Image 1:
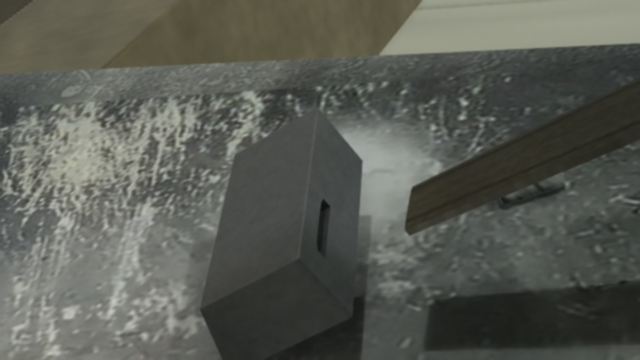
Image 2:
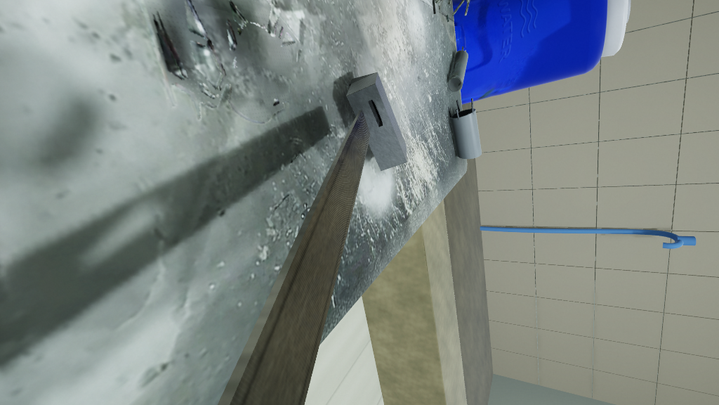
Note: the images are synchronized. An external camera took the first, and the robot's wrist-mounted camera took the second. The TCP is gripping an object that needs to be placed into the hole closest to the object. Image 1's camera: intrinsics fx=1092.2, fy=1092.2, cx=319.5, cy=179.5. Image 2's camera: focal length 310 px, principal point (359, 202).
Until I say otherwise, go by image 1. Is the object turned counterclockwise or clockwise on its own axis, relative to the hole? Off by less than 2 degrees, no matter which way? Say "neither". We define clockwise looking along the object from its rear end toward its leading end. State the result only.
clockwise

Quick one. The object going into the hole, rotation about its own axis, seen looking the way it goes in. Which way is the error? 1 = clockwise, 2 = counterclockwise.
1

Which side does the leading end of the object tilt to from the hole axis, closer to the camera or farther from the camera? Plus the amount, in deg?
farther, 2.3 degrees

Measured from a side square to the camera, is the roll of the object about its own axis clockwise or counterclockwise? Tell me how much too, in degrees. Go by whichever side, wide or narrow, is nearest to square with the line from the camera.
counterclockwise, 28.7 degrees

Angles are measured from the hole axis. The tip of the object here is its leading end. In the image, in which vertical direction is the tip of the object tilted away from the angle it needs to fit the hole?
Up

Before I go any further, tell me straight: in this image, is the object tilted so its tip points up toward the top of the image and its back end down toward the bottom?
Yes

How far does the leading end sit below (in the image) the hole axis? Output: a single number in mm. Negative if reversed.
6

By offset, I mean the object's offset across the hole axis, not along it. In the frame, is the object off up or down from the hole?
down

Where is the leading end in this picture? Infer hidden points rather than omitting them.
(410, 209)

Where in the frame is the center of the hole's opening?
(323, 226)

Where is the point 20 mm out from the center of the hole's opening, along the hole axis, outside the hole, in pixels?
(393, 190)

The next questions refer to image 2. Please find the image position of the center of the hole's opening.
(376, 113)

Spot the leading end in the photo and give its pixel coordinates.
(365, 123)

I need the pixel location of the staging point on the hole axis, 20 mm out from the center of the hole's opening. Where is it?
(374, 125)

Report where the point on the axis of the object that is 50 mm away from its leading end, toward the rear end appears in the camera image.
(353, 158)

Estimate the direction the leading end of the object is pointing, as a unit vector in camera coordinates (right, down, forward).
[0.13, -0.55, 0.82]

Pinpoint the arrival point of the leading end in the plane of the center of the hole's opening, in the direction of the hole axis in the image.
(367, 111)

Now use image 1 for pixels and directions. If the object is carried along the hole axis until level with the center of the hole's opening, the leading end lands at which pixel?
(333, 249)

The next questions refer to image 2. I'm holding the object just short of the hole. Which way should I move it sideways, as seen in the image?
Right.

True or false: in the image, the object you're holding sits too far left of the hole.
True
